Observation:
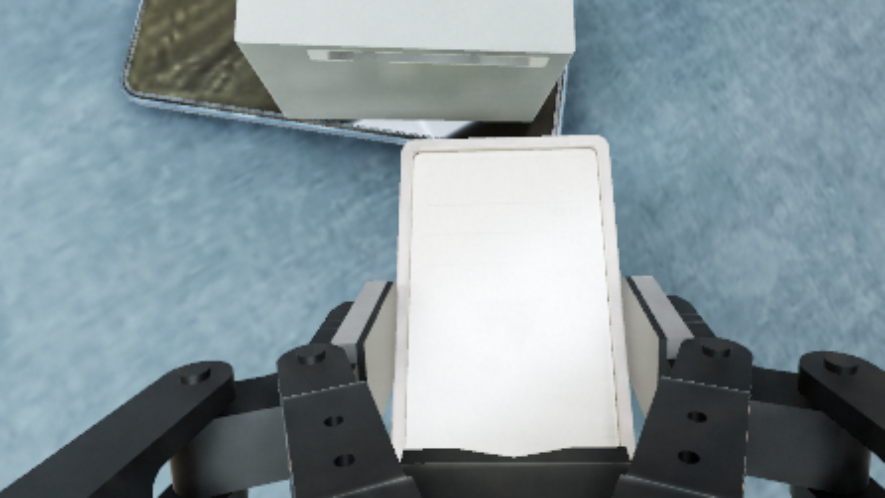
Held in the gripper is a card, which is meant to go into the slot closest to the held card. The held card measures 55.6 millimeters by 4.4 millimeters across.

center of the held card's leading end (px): (504, 140)
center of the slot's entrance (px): (430, 58)
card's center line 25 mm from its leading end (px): (506, 227)
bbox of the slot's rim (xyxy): [324, 50, 532, 65]
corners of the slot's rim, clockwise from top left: (324, 50), (532, 57), (528, 65), (327, 59)
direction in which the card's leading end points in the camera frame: [-0.01, -0.94, 0.34]
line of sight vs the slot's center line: 67°
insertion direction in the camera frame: [-0.01, -0.98, 0.19]
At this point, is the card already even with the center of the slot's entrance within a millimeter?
no
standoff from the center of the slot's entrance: 24 mm
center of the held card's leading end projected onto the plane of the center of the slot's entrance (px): (502, 56)
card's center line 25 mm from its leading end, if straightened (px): (505, 231)
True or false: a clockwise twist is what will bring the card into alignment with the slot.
True
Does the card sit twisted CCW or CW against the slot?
It sits twisted 8° CCW.
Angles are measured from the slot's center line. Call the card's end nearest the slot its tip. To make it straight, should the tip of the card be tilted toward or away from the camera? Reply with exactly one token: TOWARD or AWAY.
TOWARD
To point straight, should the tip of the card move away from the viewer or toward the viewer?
toward
